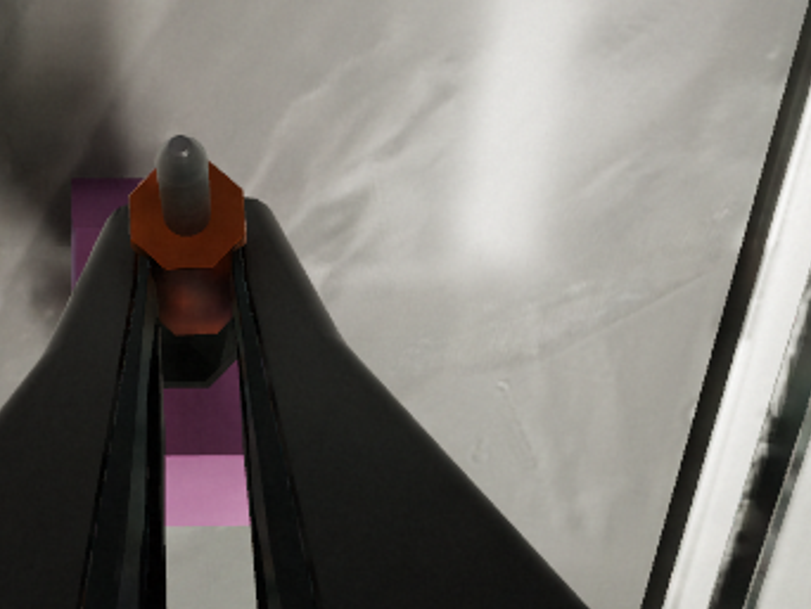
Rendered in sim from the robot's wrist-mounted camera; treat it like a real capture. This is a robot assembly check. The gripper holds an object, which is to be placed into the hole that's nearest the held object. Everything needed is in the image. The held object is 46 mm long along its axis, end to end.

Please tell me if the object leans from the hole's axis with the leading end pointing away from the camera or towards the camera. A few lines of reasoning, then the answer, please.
Leading end at [194, 285]
30 mm back along its center line: [185, 202]
If it were straight, that would be at [215, 168]
The difference has a component of 37.3 px towards the camera
At about 8.66 px/mm, that's 37.3 / 8.66 = 4.3 mm
Its back end leans asin(4.3 / 30) = 8° that way, so its leading end points away from the camera
Answer: Away
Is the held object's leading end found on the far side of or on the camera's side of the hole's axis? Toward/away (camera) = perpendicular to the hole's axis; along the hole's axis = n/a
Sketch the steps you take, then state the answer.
Leading end at [194, 285], hole at [181, 330]
Gap along the axis ≈ 20.2 mm
Pushed straight in, it lands at [183, 348]
Its miss has a component of 17.1 px towards the camera
Scale that way ≈ 7.17 px/mm
Offset = 17.1 / 7.17 = 2.4 mm
Answer: Camera's side
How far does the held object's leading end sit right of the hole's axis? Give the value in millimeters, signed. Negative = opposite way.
0.6
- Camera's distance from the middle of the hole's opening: 20.6 cm
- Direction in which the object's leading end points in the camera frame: [0.06, 0.41, 0.91]
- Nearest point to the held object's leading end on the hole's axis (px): [192, 266]
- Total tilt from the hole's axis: 9 degrees
